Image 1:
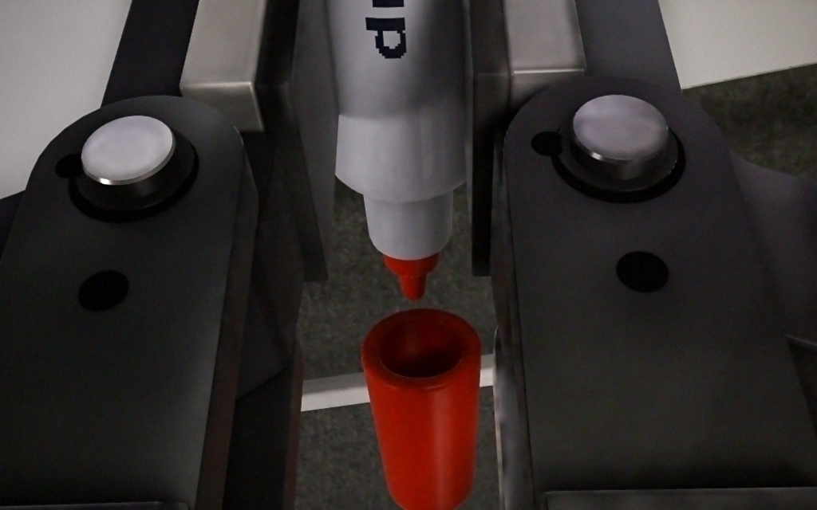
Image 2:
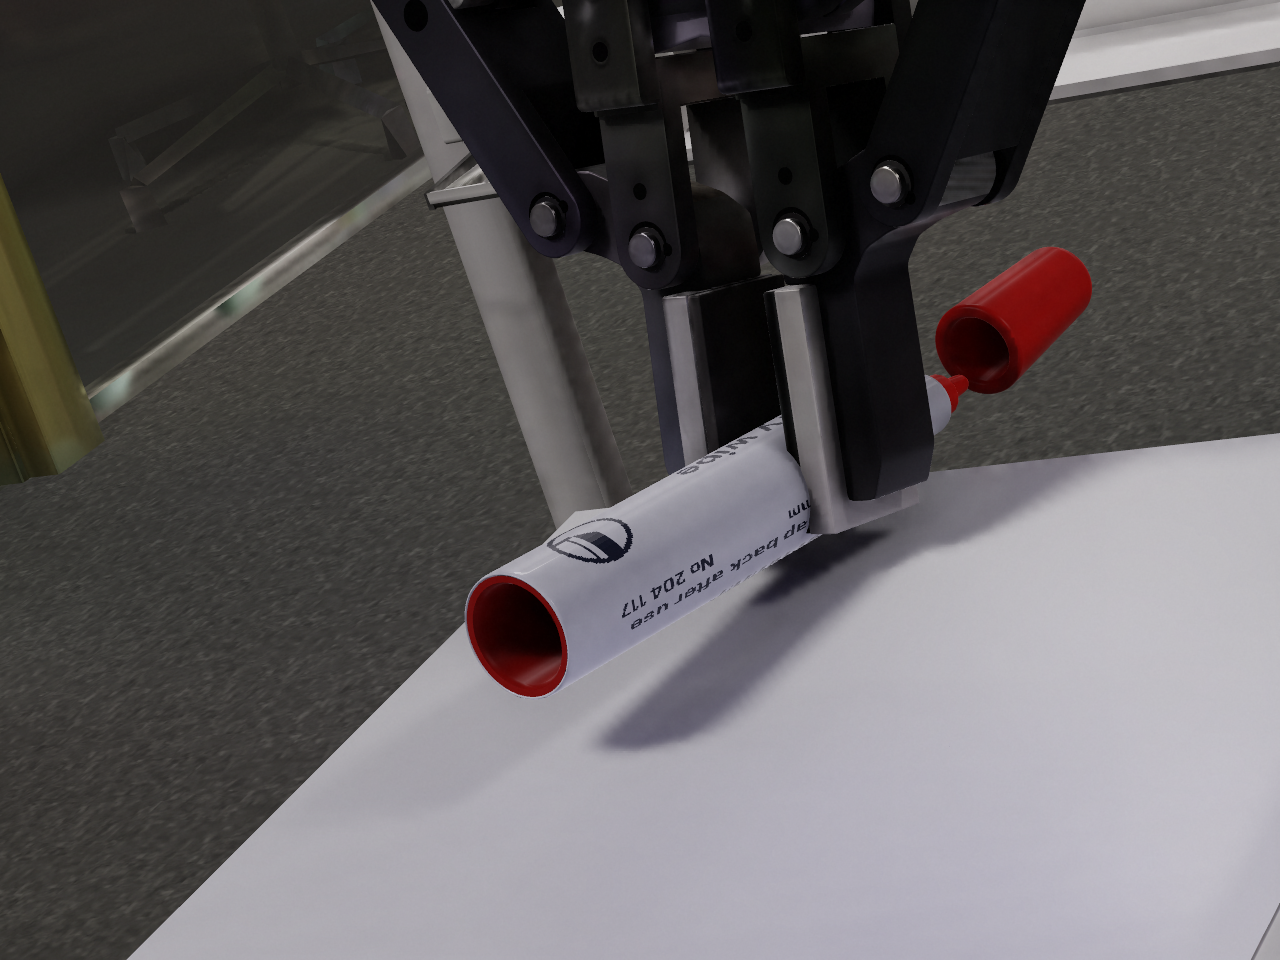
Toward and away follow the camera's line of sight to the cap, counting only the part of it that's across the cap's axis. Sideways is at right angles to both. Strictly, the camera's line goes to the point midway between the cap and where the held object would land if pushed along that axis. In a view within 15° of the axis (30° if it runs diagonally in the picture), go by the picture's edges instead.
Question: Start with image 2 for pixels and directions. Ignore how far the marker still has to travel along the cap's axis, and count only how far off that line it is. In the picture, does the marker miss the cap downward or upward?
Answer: It misses downward in the picture.

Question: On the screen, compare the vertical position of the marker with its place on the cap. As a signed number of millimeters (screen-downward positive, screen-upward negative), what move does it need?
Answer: -3 mm

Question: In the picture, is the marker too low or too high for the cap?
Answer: It's too low in the picture.

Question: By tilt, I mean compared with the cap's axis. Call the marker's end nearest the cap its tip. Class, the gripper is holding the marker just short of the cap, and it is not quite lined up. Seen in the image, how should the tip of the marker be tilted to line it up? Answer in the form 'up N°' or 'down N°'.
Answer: up 7°

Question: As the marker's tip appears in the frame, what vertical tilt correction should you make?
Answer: Tip tilted up
